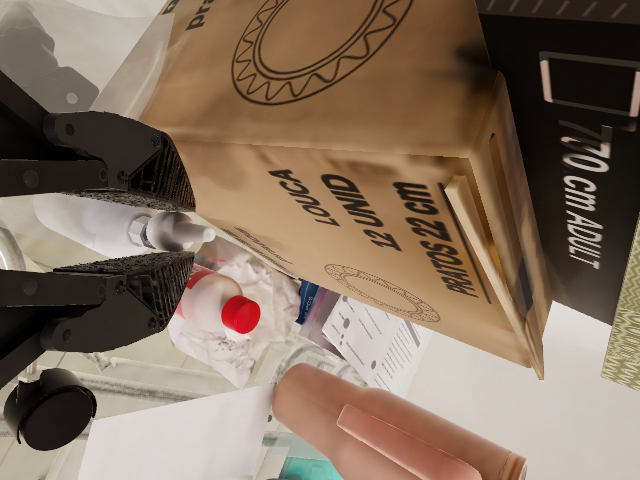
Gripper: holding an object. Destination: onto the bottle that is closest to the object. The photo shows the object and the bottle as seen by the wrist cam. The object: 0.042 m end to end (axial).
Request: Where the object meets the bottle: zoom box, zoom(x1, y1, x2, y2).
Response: zoom(110, 170, 250, 310)
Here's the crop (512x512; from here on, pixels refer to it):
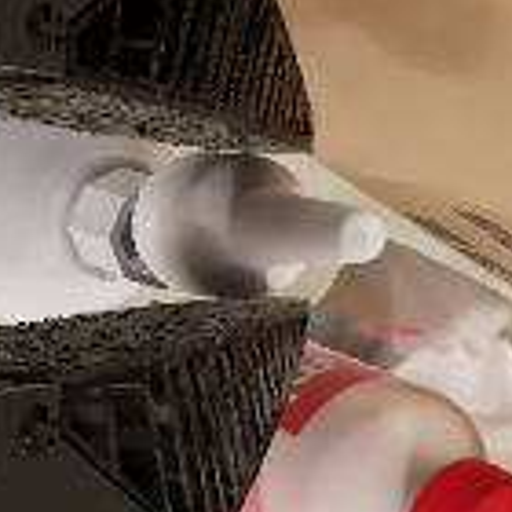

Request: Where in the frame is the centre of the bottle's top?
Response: x=163, y=235

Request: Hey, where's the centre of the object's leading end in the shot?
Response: x=202, y=223

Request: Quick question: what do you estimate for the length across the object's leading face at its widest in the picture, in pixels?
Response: 145 px

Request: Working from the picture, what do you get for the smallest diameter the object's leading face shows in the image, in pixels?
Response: 140 px

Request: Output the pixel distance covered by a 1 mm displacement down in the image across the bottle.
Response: 7.6

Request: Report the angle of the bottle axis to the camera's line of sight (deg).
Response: 30 degrees

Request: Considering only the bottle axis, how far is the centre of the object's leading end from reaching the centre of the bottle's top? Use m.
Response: 0.0017 m

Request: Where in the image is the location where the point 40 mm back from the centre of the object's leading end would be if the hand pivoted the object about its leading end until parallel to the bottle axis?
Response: x=382, y=283

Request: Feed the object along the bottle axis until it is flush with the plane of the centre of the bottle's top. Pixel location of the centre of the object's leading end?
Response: x=196, y=221

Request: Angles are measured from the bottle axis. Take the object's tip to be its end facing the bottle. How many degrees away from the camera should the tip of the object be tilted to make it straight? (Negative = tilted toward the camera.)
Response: -8°

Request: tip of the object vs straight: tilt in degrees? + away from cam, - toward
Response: +8°

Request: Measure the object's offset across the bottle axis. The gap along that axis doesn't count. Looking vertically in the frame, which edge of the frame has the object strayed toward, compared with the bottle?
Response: The top edge

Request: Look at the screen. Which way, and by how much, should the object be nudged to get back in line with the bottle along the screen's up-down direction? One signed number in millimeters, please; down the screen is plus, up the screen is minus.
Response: +3.2 mm

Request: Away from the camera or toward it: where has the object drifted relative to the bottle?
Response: Away from it

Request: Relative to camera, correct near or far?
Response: Near

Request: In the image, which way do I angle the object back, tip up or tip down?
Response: Tip up

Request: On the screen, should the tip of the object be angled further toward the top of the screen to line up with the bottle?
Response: Yes
